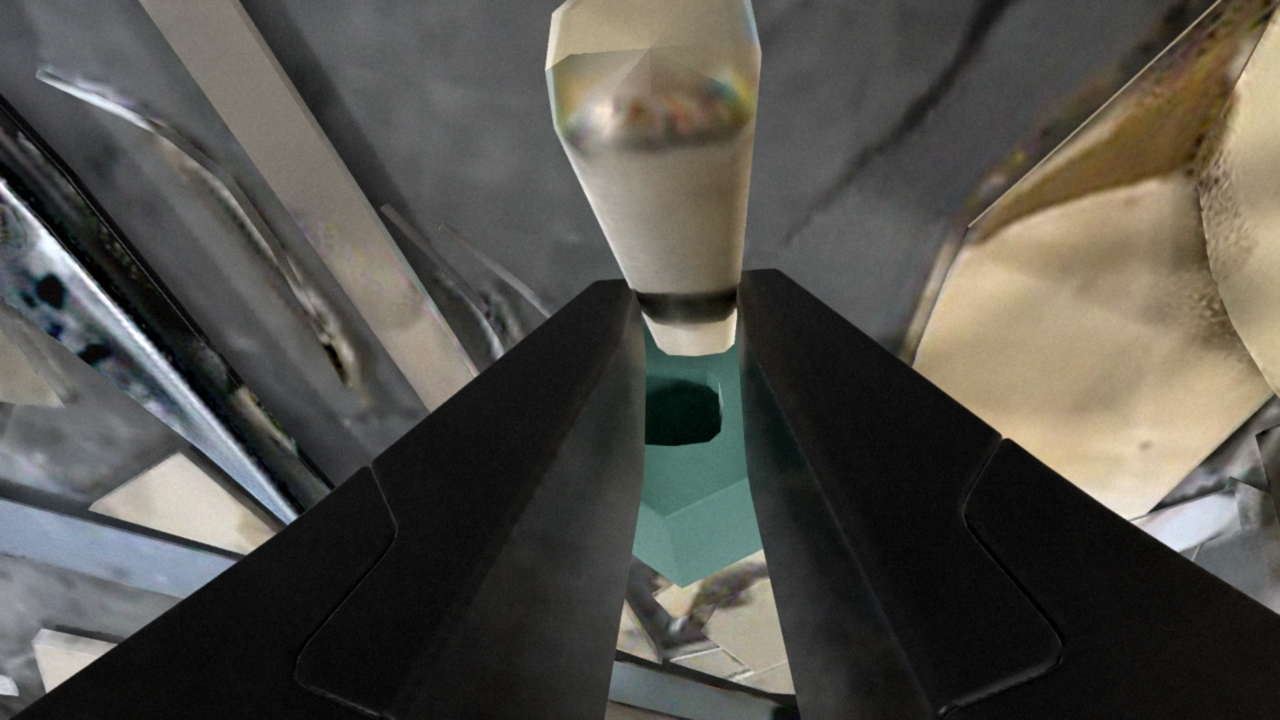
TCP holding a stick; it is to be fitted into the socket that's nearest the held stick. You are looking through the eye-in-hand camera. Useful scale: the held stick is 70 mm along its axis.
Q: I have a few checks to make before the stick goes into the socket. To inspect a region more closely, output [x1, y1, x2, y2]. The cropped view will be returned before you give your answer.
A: [460, 0, 1030, 570]
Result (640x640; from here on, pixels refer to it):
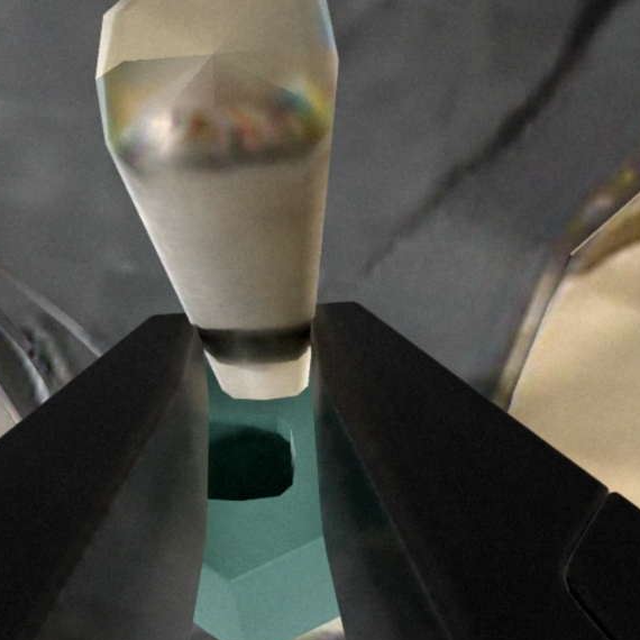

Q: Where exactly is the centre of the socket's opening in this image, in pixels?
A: (240, 456)

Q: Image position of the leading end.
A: (264, 363)

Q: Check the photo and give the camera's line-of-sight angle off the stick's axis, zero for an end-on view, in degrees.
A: 11°

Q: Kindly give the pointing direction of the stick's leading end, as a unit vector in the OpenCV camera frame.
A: [0.10, 0.14, 0.98]

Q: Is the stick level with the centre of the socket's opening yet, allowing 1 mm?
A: No

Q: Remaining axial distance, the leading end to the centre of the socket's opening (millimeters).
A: 6 mm

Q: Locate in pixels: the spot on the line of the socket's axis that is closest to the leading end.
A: (237, 435)

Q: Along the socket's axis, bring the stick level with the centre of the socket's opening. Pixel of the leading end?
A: (265, 387)

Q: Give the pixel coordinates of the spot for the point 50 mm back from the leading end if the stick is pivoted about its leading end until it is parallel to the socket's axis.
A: (237, 10)

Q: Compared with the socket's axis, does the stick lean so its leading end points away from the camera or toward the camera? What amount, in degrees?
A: Away, 19°

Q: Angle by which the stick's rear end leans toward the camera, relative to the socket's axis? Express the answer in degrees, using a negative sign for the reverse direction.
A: 19

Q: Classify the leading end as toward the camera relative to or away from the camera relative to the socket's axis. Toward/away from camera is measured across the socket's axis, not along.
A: Away

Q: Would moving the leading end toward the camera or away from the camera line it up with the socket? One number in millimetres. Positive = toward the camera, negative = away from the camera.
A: 9

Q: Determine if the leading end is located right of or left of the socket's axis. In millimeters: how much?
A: Right, 4 mm

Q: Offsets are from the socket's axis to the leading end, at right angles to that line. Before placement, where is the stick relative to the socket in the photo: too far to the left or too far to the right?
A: It's too far to the right.
